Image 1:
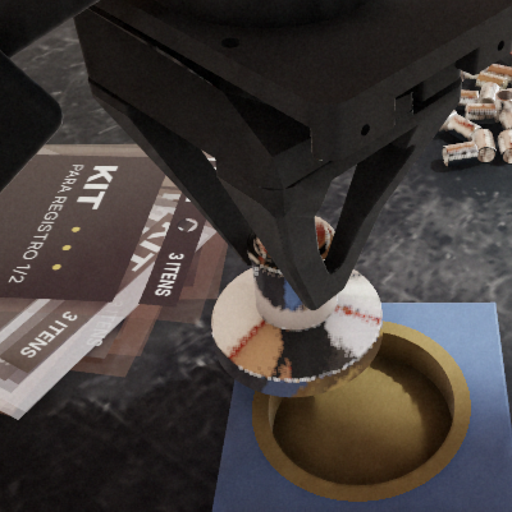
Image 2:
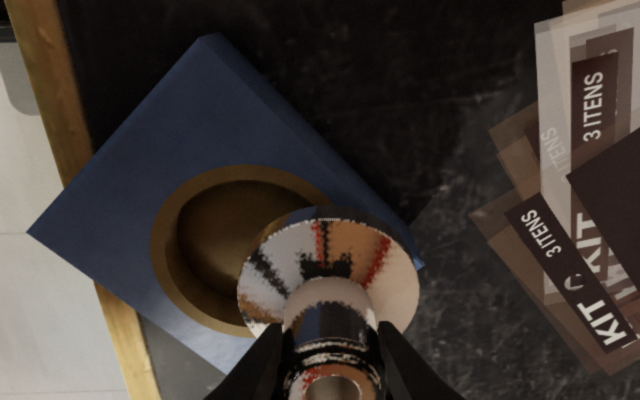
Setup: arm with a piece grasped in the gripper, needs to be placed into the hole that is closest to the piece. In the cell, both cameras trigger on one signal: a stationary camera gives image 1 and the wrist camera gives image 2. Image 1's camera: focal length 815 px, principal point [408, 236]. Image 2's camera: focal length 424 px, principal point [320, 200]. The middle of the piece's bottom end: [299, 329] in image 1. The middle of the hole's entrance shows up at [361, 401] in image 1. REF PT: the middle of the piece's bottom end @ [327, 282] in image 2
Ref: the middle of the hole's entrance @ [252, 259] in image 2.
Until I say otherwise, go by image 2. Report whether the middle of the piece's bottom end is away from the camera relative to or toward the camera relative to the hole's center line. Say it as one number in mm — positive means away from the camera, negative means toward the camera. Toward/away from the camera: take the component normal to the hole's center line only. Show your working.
Image 2: leading end at [327, 282], hole at [252, 259]
Image 1: leading end at [299, 329], hole at [361, 401]
Let g be the gap along the axis, d the offset away from image 2's camera, and s the offset to the right in image 2
s ≈ 26.4 mm
In image 2 it looks 1.9 mm out along the axis: 0.55 g + 0.83 d - 0.13 s = 1.9
In image 1 it looks -20.0 mm across the axis (right is positive): 0.8 d - 0.6 s = -20.0
Solving: g = 17.5 mm, d = -5.2 mm
Answer: -5.2
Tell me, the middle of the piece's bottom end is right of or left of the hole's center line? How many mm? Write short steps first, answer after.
Leading end at [327, 282], hole at [252, 259]
Gap along the axis ≈ 17.7 mm
Pushed straight in, it lands at [326, 254]
Its miss has a component of 73.0 px right
Scale that way ≈ 2.76 px/mm
Offset = 73.0 / 2.76 = 26.4 mm
Answer: right, 26.4 mm
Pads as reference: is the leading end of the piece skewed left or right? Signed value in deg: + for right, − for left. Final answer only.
-1
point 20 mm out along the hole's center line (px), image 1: [360, 364]
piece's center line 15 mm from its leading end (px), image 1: [296, 298]
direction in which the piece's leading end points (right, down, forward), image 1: [-0.04, 0.75, 0.66]
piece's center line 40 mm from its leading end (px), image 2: [331, 385]
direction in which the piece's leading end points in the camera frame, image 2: [-0.01, -0.44, 0.90]
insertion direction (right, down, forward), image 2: [-0.01, -0.41, 0.91]
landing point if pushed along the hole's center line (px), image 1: [302, 362]
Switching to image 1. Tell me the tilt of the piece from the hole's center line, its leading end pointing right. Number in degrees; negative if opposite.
-2
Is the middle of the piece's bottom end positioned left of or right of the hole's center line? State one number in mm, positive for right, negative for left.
-19.0
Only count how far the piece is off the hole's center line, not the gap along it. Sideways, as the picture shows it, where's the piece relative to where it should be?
Too far left
